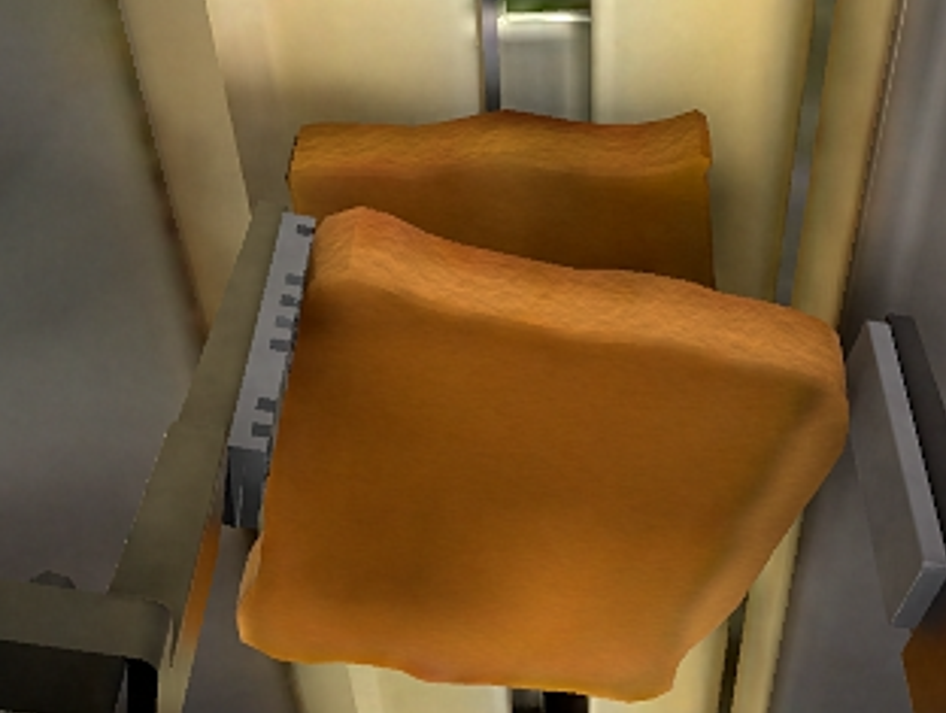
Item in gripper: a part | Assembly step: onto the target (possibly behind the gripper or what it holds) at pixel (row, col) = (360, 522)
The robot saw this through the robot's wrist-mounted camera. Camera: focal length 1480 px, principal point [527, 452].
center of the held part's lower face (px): [518, 467]
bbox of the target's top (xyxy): [271, 148, 738, 523]
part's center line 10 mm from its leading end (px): [515, 520]
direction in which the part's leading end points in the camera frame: [0.05, -0.78, 0.63]
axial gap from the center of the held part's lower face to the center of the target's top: 28.3 mm
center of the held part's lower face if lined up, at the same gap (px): [517, 488]
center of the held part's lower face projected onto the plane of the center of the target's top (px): [523, 339]

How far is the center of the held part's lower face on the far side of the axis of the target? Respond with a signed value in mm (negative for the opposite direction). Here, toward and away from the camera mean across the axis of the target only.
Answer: -4.9

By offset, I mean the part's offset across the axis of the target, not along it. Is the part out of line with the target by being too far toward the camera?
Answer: Yes

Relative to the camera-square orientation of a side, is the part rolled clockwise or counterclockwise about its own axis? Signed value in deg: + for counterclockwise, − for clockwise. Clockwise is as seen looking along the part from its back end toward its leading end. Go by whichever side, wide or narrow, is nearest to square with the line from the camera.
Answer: -12

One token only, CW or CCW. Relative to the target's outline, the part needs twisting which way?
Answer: CCW

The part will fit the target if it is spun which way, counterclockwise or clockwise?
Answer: counterclockwise

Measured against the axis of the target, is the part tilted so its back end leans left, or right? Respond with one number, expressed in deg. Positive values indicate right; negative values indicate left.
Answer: -1

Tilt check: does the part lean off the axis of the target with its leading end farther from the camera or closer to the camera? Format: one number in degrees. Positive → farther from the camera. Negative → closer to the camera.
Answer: -3

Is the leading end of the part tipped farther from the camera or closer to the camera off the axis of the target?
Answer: closer
